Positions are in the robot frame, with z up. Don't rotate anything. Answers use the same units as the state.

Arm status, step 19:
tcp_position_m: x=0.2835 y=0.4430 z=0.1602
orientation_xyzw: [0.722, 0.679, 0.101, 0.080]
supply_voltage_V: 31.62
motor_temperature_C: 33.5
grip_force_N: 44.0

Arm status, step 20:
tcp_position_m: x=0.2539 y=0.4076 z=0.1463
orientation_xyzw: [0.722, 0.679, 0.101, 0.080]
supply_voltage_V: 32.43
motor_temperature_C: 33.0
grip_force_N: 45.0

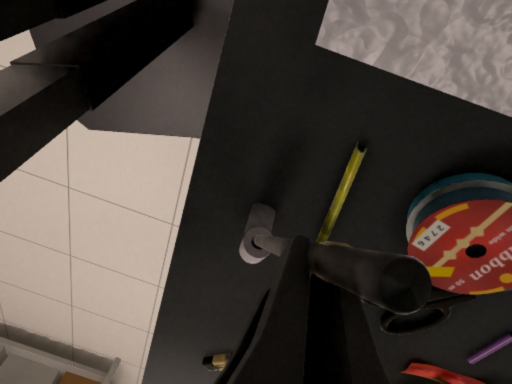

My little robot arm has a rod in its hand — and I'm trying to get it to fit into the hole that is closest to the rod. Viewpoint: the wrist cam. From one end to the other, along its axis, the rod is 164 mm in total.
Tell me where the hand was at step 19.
x=0.2835 y=0.4430 z=0.1602
